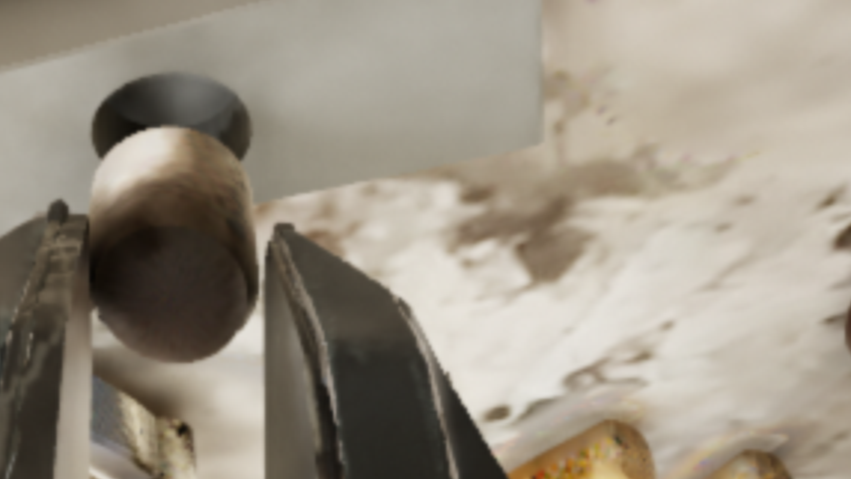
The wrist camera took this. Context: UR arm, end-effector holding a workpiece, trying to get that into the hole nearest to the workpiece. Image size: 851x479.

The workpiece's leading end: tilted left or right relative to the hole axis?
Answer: Right
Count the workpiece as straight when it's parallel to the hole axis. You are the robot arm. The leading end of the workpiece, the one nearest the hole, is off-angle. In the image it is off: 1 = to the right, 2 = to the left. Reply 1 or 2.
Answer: 1
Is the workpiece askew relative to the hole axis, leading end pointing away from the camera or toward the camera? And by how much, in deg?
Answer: Away, 19 degrees
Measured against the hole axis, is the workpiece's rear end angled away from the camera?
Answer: No
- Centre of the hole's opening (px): (172, 136)
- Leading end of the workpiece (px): (171, 201)
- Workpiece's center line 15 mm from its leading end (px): (168, 285)
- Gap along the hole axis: 9 mm
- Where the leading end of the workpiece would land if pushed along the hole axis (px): (168, 137)
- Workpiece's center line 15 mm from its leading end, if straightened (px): (178, 322)
